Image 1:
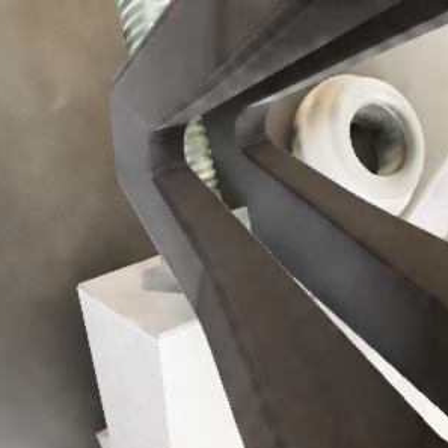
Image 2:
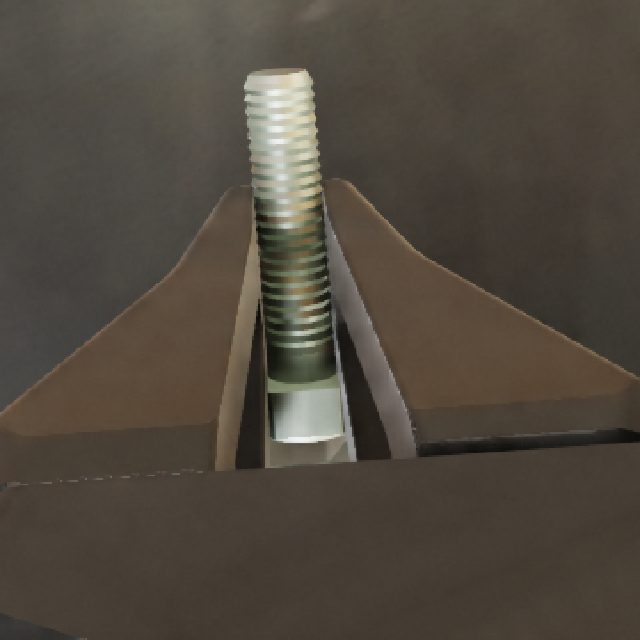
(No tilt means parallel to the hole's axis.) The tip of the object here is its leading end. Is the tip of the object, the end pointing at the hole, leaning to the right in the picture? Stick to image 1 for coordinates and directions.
Yes
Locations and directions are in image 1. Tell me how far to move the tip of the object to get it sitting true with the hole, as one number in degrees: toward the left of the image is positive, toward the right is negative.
10.2°
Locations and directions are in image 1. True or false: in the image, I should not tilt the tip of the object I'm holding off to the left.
False
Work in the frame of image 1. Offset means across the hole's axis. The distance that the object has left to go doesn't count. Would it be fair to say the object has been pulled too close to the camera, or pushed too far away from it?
pulled
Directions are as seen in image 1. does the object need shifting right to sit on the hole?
no
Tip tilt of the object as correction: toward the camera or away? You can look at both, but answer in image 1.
As correction, the tip should be tilted 13.2° away from the camera.
